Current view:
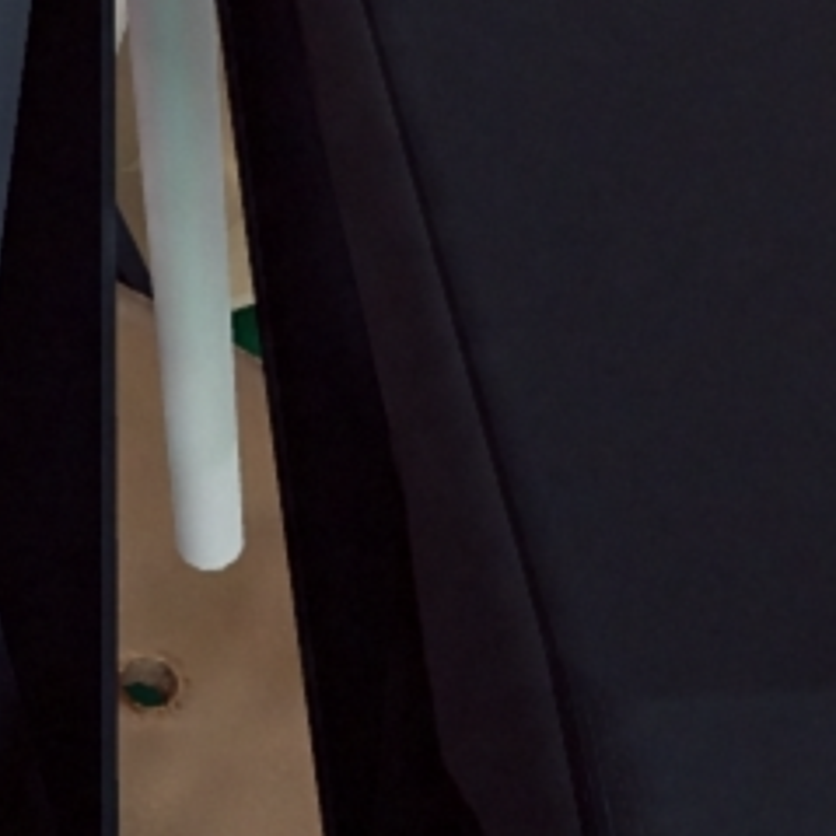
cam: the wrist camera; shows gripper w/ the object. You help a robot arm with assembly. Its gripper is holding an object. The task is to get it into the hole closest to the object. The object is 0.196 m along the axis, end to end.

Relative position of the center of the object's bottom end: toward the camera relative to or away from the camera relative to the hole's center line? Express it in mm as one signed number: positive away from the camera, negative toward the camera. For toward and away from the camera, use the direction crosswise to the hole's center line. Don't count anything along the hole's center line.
-2.4
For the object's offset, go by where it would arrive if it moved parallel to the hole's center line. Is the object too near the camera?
Yes
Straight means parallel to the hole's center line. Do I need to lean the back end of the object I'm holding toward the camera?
No.
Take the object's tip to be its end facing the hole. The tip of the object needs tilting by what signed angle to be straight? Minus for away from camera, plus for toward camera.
+10°
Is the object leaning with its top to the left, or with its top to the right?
Top to the left
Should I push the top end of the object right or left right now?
Right
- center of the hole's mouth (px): [149, 682]
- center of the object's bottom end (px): [209, 545]
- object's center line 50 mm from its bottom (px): [176, 94]
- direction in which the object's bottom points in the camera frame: [0.08, 0.61, 0.79]
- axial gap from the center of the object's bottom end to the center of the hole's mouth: 22.9 mm
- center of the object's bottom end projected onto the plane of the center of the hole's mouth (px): [145, 708]
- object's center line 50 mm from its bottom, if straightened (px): [406, 48]
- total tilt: 16 degrees
